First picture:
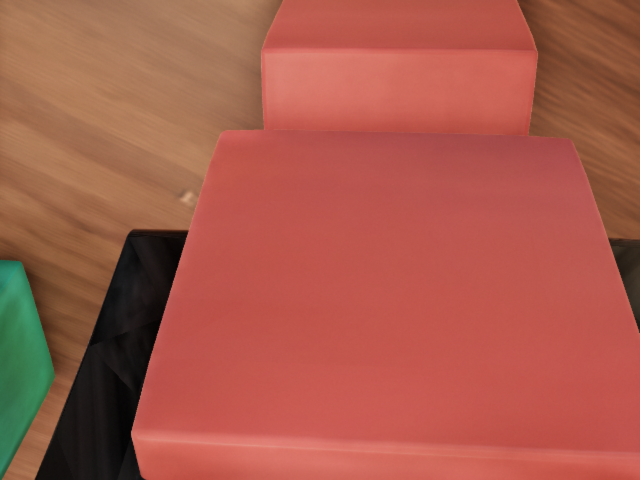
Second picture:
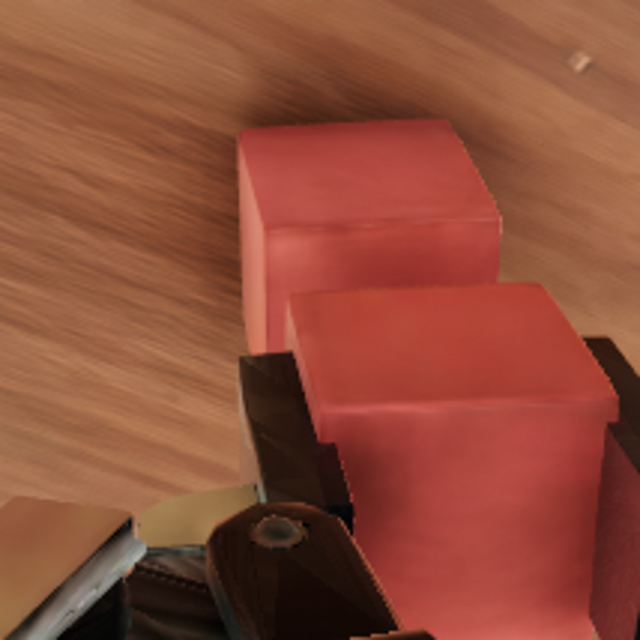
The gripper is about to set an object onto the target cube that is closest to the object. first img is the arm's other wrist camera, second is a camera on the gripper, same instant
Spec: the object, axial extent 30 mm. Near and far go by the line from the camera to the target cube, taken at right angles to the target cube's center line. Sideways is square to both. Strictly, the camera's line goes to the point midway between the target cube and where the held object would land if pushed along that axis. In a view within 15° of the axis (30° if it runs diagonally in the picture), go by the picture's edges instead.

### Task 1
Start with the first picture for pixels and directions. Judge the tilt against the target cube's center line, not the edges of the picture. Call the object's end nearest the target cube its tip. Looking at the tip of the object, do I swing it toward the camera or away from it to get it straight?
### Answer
Away

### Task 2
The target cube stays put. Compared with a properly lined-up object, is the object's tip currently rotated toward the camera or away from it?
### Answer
The tip is rotated 8° toward the camera.

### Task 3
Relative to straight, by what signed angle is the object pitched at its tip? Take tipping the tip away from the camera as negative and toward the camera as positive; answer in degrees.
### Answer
+8°
